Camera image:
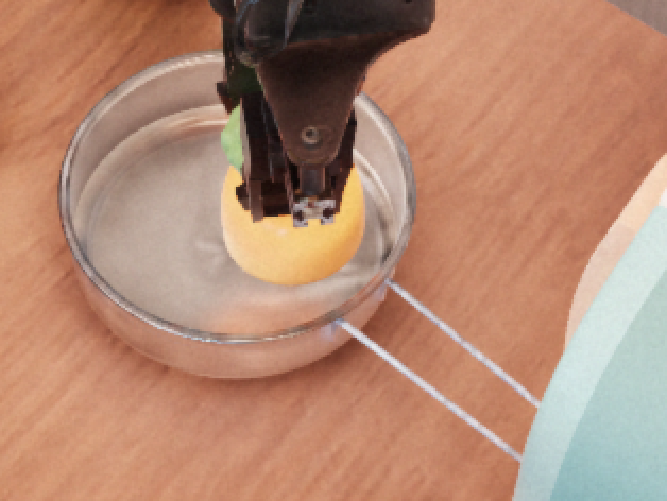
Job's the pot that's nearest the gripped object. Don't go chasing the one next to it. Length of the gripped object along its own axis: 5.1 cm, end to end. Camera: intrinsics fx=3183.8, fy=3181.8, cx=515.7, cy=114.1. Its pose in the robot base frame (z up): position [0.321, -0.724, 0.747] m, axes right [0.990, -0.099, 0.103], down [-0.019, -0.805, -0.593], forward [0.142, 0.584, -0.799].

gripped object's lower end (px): [294, 229]
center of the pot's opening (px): [238, 189]
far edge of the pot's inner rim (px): [249, 54]
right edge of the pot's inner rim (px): [408, 201]
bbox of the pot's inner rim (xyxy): [69, 55, 406, 332]
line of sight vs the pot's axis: 35°
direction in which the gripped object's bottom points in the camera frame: [-0.02, 0.60, 0.80]
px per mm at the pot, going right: 3.7
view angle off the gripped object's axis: 35°
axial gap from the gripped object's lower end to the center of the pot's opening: 5.8 mm
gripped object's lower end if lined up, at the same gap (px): [239, 177]
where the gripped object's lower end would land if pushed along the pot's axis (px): [293, 241]
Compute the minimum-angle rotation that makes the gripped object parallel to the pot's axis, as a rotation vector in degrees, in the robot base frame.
[1, 4, 0]
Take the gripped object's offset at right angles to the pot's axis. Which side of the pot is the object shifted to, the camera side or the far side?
The camera side, 16.0 mm.
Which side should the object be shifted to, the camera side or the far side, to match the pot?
The far side, 16.0 mm.
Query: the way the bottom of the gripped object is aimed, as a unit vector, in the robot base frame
[0.08, -0.02, -1.00]
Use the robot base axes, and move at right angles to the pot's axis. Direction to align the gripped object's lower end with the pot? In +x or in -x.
-x
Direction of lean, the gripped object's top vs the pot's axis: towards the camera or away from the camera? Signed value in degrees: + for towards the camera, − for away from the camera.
0
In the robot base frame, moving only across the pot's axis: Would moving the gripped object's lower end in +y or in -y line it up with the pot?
+y
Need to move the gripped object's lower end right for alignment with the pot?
no
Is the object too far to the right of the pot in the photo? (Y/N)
Y
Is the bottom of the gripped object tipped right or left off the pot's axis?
right
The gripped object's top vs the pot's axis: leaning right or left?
left
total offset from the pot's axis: 22.5 mm
